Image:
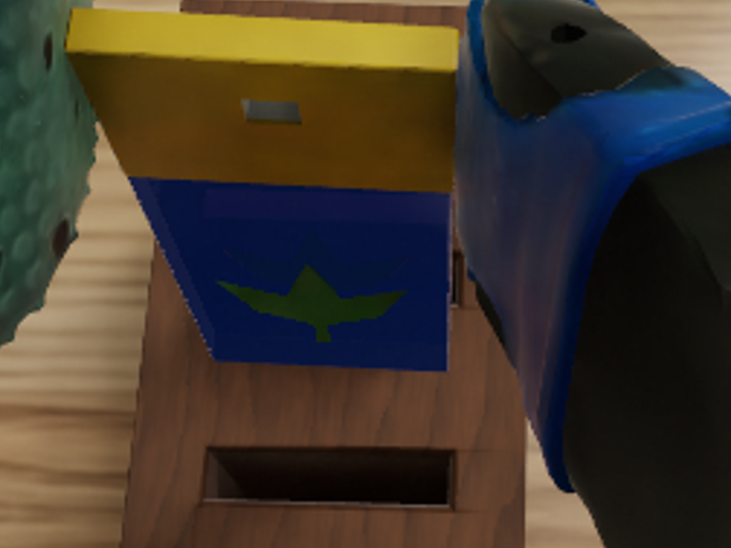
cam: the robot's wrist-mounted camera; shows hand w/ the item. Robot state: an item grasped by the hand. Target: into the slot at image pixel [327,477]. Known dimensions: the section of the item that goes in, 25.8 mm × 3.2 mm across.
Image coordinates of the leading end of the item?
(332, 353)

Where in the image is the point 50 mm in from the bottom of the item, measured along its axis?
(294, 183)

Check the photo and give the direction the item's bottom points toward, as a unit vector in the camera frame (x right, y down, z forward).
[-0.04, 0.42, 0.90]

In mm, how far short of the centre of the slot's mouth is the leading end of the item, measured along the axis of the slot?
Unclear when looking along the axis: roughly 7 to 27 mm. A side view would settle it.

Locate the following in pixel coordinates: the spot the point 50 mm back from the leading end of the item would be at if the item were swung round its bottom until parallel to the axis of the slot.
(286, 213)

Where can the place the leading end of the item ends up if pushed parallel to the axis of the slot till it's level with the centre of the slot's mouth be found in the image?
(341, 381)

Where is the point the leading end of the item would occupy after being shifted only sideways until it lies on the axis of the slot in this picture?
(317, 456)

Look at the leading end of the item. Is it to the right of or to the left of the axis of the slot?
Right

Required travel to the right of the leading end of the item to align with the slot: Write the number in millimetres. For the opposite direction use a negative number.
-1.0

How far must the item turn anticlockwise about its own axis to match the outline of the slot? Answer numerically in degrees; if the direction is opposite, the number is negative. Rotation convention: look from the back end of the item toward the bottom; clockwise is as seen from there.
+1

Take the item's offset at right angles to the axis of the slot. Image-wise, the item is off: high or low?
High

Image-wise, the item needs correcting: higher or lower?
Lower

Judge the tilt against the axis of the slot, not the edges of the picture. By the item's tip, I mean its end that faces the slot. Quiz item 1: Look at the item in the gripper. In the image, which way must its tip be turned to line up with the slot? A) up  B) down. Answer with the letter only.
A

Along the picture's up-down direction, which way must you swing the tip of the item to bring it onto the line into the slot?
Upward
